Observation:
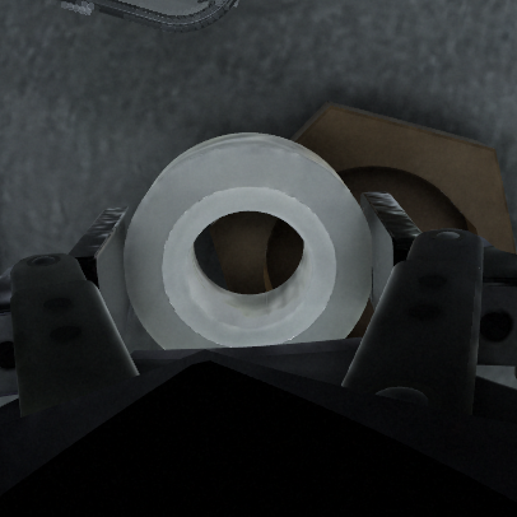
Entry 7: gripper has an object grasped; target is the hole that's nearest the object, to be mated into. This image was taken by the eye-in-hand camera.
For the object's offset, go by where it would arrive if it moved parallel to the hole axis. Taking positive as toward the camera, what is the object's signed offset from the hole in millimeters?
+12 mm
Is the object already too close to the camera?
Yes
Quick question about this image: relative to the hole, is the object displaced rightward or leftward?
It's displaced leftward.
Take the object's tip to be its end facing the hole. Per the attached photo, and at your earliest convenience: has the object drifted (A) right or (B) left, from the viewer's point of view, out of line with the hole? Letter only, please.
B
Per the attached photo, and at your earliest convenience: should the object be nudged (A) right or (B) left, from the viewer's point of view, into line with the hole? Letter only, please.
A
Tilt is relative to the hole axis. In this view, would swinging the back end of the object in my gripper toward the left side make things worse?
No
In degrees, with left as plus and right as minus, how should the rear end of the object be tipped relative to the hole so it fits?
+5°
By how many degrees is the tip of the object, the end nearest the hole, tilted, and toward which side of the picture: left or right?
5° to the left
